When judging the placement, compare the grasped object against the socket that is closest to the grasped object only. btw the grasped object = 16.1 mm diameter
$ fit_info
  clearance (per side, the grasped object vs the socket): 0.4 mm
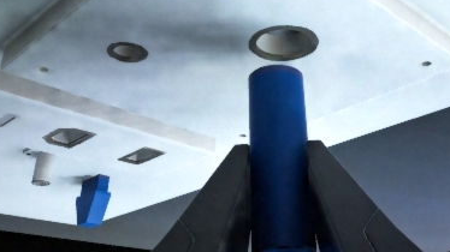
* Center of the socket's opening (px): (283, 43)
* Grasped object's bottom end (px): (275, 76)
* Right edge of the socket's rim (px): (311, 42)
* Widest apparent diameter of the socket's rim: 55 px
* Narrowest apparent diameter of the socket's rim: 28 px
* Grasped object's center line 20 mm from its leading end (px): (278, 141)
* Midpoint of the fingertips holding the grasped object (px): (283, 150)
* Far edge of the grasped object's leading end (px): (276, 89)
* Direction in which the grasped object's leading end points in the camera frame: [-0.04, -0.84, 0.53]
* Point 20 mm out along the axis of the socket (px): (286, 102)
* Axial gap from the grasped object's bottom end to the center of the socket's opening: 13.0 mm
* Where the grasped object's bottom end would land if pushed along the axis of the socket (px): (274, 39)
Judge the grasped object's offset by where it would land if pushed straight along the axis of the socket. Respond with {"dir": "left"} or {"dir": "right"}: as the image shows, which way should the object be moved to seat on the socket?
{"dir": "right"}
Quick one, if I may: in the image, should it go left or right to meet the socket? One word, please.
right
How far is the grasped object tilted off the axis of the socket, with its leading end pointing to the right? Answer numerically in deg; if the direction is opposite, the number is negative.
-1
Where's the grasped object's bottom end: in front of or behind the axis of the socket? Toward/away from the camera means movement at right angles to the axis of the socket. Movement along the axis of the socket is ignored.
In front
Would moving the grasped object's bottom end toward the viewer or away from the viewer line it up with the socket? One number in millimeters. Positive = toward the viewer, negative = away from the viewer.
-3.1
